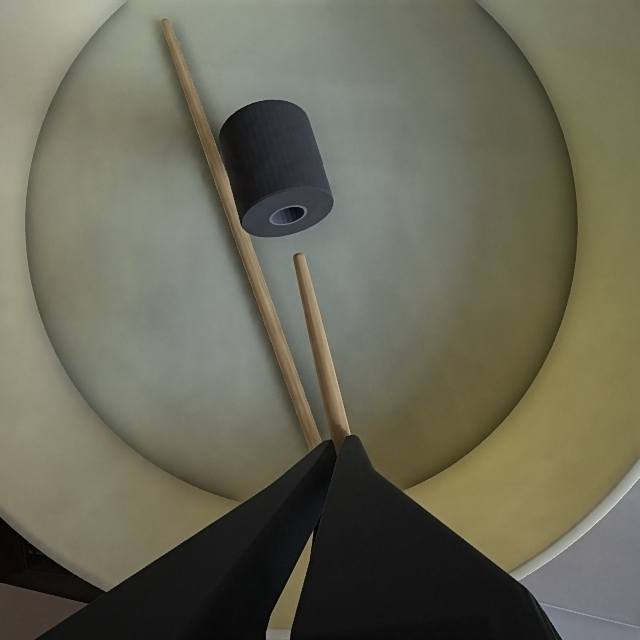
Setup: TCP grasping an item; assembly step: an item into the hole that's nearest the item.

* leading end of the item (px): (297, 253)
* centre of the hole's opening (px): (288, 215)
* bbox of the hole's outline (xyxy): [272, 206, 304, 224]
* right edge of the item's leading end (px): (303, 251)
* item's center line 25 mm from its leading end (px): (316, 332)
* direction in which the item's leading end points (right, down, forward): [-0.23, -0.97, 0.09]
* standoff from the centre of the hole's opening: 12.5 mm
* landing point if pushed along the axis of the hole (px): (287, 216)
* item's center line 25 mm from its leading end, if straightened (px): (320, 331)

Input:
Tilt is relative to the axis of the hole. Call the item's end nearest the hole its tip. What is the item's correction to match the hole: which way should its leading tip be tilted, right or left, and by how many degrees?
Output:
Left, 3 degrees

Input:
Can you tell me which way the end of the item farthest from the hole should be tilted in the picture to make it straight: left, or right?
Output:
Right

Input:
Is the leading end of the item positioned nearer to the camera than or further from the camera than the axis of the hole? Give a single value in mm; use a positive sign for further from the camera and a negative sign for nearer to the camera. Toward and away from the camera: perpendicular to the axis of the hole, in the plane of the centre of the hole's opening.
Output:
0.0

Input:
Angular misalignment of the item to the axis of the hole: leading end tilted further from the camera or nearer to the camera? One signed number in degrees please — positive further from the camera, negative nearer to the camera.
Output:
-3
